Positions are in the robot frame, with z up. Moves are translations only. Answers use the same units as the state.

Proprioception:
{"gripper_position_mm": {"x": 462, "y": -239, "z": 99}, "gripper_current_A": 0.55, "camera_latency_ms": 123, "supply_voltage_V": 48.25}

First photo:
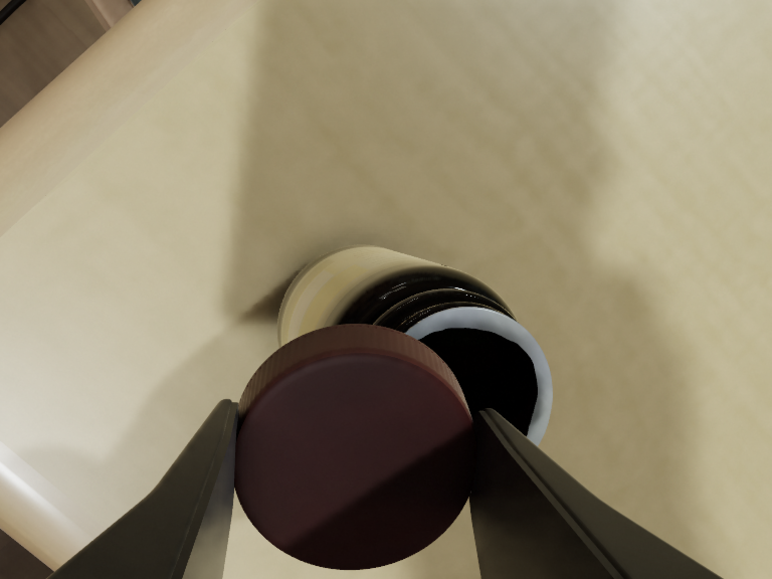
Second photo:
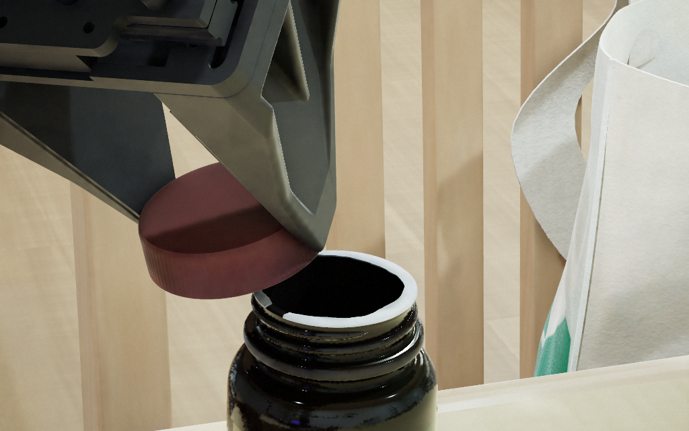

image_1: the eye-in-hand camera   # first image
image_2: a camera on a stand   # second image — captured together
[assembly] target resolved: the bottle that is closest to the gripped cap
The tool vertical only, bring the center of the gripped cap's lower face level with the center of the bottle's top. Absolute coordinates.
{"x": 462, "y": -239, "z": 94}
